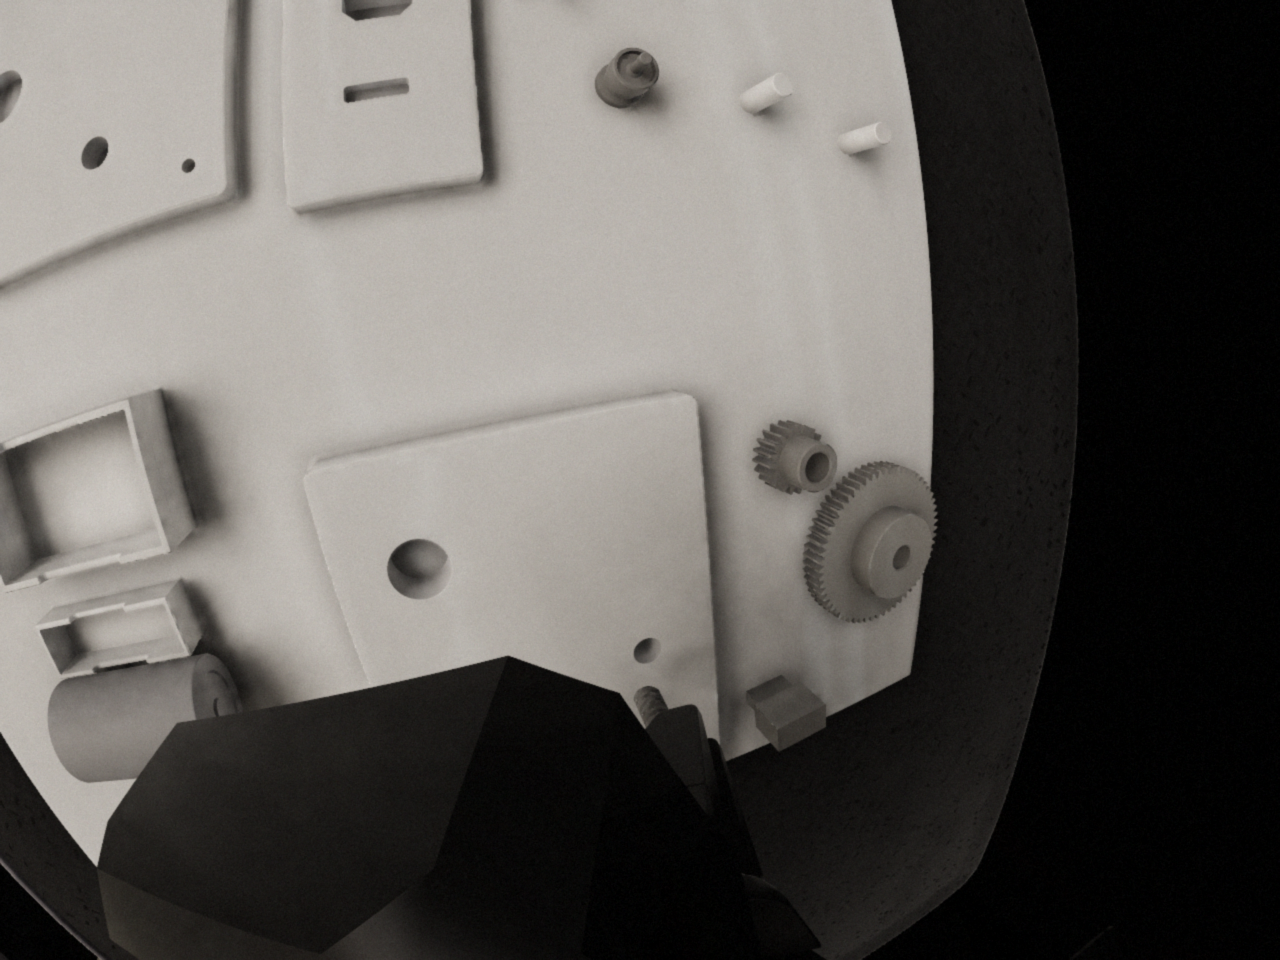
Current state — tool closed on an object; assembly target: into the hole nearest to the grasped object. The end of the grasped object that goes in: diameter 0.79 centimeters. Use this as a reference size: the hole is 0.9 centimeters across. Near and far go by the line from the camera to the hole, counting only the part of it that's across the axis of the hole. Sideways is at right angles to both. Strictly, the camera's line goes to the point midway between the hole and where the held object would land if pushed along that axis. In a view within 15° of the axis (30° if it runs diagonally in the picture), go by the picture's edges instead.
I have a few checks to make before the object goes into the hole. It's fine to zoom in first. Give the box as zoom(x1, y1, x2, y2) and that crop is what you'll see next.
zoom(570, 640, 710, 780)
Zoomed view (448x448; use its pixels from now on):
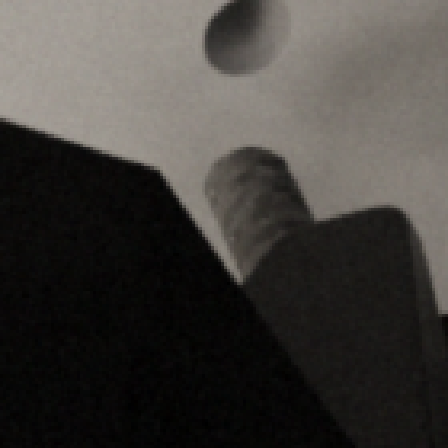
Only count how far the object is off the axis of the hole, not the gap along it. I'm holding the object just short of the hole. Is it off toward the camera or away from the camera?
It's off away from the camera.
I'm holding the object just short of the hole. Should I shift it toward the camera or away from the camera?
I should shift it toward the camera.
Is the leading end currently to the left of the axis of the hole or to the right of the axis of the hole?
left
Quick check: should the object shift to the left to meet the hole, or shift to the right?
It should shift to the right.
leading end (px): (245, 178)
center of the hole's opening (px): (249, 35)
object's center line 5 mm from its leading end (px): (261, 211)
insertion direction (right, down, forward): [-0.36, -0.25, 0.90]
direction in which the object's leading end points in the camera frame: [-0.27, -0.29, 0.92]
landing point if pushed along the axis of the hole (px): (197, 107)
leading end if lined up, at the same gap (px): (301, 103)
